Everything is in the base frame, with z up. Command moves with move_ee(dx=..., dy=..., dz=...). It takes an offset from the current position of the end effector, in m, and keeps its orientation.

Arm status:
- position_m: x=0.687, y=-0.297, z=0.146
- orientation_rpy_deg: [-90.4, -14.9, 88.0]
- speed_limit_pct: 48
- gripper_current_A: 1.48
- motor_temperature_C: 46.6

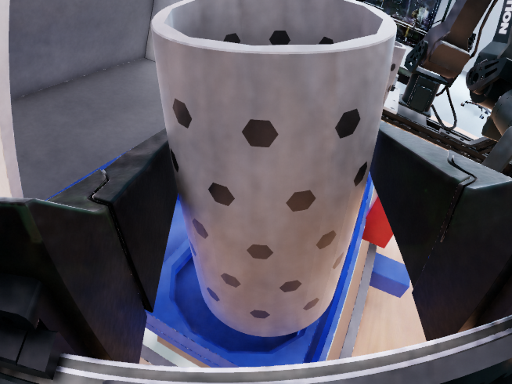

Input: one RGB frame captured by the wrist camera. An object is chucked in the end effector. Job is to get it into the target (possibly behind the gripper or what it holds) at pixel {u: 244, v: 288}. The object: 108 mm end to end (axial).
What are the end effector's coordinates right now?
x=0.687, y=-0.297, z=0.146

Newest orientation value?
[-90.4, -14.9, 88.0]

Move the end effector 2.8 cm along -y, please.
move_ee(dx=0.000, dy=-0.028, dz=0.000)

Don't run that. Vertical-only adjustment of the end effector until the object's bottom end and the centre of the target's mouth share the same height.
move_ee(dx=0.000, dy=0.000, dz=-0.013)
